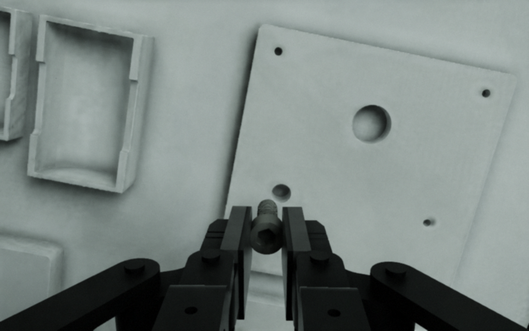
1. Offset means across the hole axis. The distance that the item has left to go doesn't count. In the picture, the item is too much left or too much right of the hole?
Too much left
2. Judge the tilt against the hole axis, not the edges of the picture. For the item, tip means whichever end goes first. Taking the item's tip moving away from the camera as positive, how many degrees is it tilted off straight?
-3.0°
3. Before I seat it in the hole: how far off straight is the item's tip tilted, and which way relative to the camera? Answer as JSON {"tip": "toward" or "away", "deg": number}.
{"tip": "toward", "deg": 3.0}
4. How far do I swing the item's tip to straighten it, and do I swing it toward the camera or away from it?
3.0°, away from the camera
